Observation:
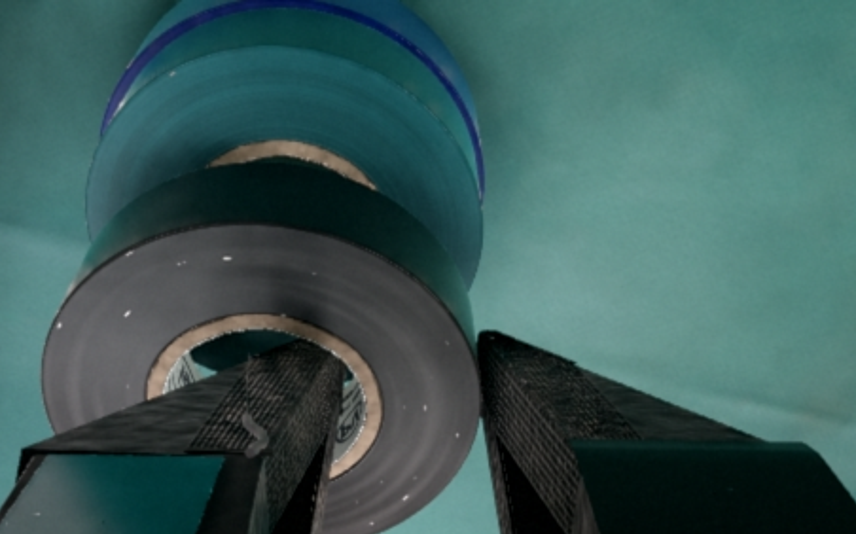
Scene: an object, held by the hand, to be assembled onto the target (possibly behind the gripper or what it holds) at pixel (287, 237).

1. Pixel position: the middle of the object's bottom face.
(276, 338)
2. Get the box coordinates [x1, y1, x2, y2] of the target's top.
[83, 45, 485, 388]
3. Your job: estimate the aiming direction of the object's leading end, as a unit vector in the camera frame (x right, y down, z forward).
[-0.04, -0.57, 0.82]
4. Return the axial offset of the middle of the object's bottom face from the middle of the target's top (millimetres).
11.2 mm
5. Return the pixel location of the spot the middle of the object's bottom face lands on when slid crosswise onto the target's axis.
(280, 272)
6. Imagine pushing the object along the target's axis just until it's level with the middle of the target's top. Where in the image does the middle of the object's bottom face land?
(283, 302)
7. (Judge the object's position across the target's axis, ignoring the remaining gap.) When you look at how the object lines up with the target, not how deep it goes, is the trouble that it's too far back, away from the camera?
Yes
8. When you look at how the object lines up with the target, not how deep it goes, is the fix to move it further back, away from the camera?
No
